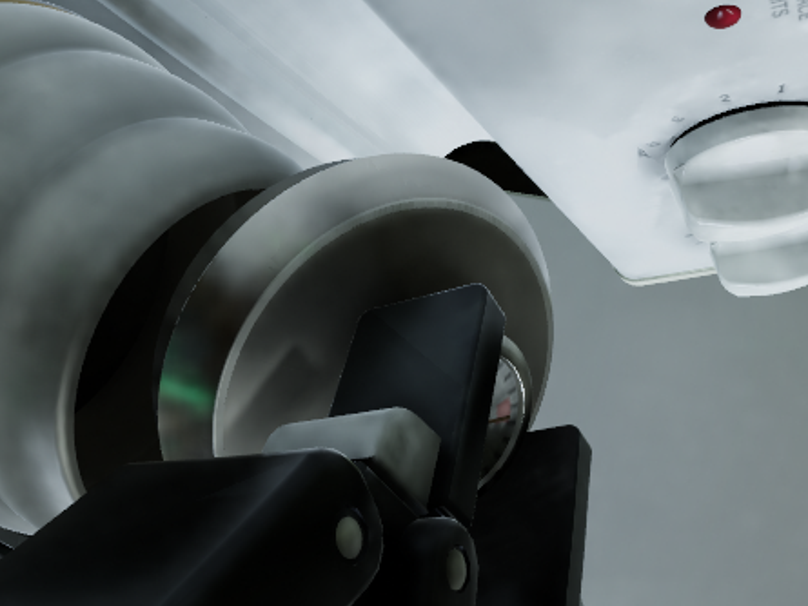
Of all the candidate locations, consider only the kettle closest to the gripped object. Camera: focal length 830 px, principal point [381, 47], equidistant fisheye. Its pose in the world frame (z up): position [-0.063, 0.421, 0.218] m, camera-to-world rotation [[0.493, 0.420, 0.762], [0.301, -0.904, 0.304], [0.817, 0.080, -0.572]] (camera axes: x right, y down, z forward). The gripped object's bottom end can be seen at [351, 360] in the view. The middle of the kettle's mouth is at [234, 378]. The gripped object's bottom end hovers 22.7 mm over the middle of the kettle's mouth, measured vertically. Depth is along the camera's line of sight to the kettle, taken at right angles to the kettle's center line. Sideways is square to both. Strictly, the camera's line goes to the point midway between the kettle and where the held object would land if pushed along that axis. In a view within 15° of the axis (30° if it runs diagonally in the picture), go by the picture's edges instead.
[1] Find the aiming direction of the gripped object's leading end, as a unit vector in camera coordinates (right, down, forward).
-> [-0.55, -0.05, 0.84]

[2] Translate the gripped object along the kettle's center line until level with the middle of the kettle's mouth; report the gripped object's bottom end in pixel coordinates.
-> [262, 326]

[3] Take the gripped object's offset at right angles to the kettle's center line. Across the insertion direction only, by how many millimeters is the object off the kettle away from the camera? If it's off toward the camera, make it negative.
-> +1.8 mm

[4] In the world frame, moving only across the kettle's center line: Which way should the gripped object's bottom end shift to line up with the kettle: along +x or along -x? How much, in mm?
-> 3.2 mm -x

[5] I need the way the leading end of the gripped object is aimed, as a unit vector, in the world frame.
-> [0.35, 0.13, -0.93]

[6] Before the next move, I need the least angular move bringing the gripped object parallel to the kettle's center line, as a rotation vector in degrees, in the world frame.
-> [-8, 20, 0]

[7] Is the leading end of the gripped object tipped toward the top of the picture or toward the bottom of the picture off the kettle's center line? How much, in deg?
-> 10.0° up

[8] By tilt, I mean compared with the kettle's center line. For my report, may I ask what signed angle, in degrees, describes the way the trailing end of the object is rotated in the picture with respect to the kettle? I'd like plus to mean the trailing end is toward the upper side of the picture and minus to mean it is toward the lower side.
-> -10.0°

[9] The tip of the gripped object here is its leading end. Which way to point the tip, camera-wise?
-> Toward the camera.

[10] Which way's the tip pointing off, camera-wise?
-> Away from the camera.

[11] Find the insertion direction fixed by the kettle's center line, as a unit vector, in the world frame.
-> [0.00, 0.00, -1.00]
